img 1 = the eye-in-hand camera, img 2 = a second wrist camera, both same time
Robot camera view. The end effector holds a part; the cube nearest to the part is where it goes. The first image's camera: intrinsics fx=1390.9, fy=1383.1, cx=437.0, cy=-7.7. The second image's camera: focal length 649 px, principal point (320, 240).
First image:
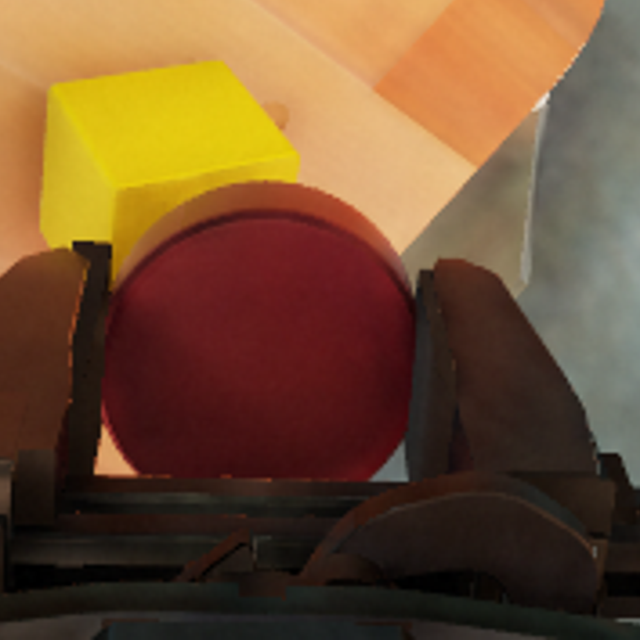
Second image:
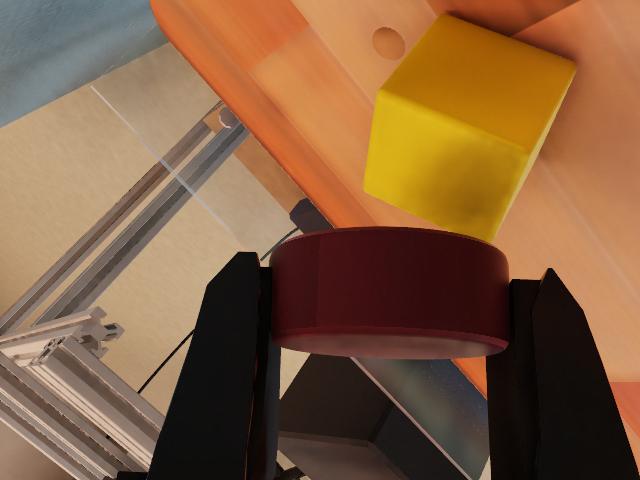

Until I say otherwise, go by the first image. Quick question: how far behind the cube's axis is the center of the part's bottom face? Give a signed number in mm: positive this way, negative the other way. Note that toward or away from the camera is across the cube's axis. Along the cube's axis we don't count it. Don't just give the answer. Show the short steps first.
The first image: leading end at (262, 324), cube at (203, 250)
The second image: leading end at (386, 256), cube at (434, 175)
Let g be the gap along the axis, d the offset away from the first image's camera, and s the offset to the right in the first image
s ≈ 1.2 mm
In the first image it looks 13.0 mm out along the axis: 0.73 g + 0.68 d = 13.0
In the second image it looks 16.6 mm out along the axis: 0.75 g - 0.49 d + 0.45 s = 16.6
Solving: g = 19.9 mm, d = -2.3 mm
Final answer: -2.3
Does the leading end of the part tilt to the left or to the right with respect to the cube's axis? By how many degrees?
12° right
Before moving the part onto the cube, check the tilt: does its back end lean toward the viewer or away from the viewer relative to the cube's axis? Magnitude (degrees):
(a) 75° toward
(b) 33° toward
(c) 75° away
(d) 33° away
b
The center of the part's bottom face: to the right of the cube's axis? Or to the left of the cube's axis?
Right
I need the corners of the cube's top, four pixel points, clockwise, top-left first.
(116, 191), (304, 155), (278, 302), (100, 347)
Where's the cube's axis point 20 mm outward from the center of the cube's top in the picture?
(261, 337)
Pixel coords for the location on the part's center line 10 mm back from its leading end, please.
(262, 352)
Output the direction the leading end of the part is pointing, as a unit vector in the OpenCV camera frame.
[-0.12, -0.13, 0.98]
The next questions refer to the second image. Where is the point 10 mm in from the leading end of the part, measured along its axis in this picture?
(385, 311)
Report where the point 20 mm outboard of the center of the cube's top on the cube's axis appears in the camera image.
(388, 247)
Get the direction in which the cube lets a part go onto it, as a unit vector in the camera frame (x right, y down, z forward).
[0.50, -0.69, 0.52]
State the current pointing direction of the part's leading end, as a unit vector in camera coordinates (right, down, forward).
[0.04, -0.96, 0.26]
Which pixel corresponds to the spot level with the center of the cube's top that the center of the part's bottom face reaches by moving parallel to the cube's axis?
(432, 184)
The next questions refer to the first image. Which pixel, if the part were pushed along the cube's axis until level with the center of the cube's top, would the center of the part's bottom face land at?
(204, 237)
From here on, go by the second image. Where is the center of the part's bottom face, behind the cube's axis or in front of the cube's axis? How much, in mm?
2.5 mm behind
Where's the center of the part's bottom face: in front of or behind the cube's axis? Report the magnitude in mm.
2.5 mm behind
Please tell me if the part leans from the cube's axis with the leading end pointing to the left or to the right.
Left
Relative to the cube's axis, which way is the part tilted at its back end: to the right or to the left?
Right
